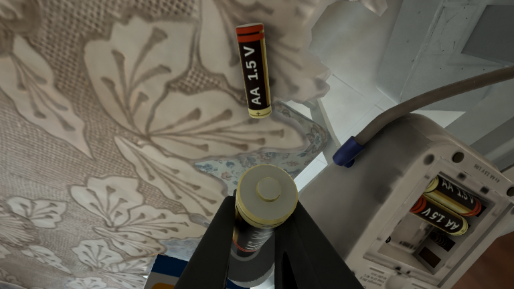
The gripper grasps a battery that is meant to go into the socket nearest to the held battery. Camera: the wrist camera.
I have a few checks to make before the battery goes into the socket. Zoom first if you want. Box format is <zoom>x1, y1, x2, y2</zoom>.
<zoom>150, 119, 320, 289</zoom>
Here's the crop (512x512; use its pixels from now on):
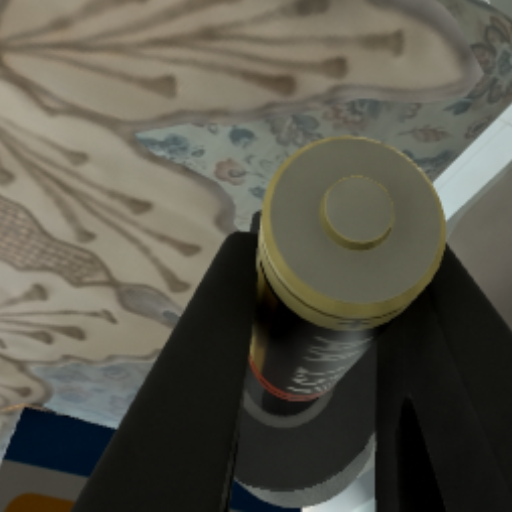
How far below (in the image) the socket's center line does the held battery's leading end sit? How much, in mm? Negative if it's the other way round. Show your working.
Leading end at (298, 345), socket at (285, 368)
Gap along the axis ≈ 29.1 mm
Pushed straight in, it lands at (307, 391)
Its miss has a component of 22.5 px toward the bottom of the picture
Scale that way ≈ 6.09 px/mm
Offset = 22.5 / 6.09 = 3.7 mm
Answer: +3.7
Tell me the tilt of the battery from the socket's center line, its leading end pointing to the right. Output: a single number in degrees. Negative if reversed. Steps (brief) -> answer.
Leading end at (298, 345)
50 mm back along its center line: (359, 208)
If it were straight, that would be at (259, 162)
The difference has a component of 100.4 px to the right
At about 13.32 px/mm, that's 100.4 / 13.32 = 7.5 mm
Its rear end leans asin(7.5 / 50) = 9° that way, so its leading end points to the left
Answer: -9
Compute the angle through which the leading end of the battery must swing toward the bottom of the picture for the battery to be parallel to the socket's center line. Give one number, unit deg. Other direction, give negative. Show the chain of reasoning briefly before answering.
Leading end at (298, 345)
50 mm back along its center line: (359, 208)
If it were straight, that would be at (259, 162)
The difference has a component of 42.9 px toward the bottom of the picture
At about 11.9 px/mm, that's 42.9 / 11.9 = 3.6 mm
Its rear end leans asin(3.6 / 50) = 4° that way, so its leading end points toward the top of the picture
Answer: +4
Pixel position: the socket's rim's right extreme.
(328, 368)
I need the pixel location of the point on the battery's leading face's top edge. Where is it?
(299, 293)
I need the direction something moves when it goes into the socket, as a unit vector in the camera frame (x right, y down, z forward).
[0.03, 0.62, 0.78]
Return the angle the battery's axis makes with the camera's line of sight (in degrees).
12 deg
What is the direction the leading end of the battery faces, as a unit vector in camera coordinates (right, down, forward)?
[-0.12, 0.56, 0.82]
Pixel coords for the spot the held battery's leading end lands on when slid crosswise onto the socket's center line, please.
(270, 318)
